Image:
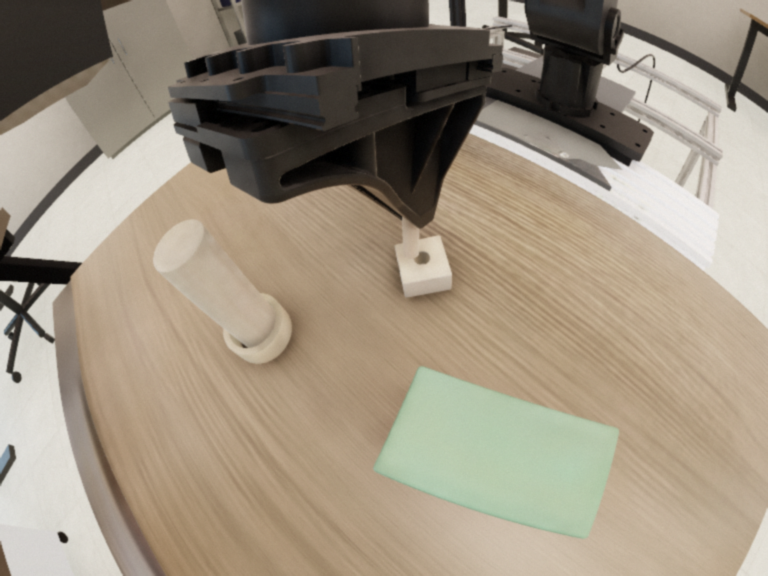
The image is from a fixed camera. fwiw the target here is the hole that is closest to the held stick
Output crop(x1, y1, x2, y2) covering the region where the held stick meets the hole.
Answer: crop(350, 190, 450, 290)
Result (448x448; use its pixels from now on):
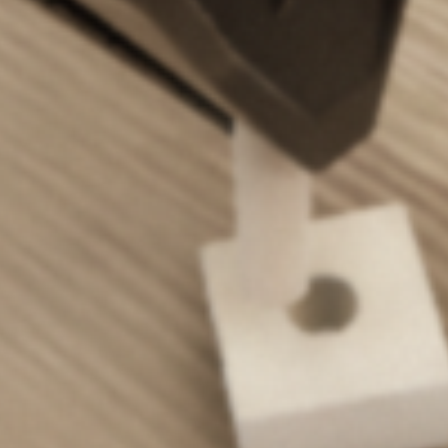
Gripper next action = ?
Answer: Swing the held stick's back end 6° left and 11° closer to the camera, pivoting on its bottom. Shift the held stick 6.0 mm right and 0.6 mm farther from the camera. Then guide it straight in.
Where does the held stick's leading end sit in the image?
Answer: [272, 285]
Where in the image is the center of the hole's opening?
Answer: [321, 303]
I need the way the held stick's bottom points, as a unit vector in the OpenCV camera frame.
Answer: [0.05, 0.68, 0.74]
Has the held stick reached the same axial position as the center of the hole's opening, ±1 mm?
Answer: No
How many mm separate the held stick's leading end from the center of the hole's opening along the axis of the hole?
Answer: 5.8 mm
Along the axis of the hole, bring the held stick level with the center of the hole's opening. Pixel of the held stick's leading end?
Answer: [276, 312]
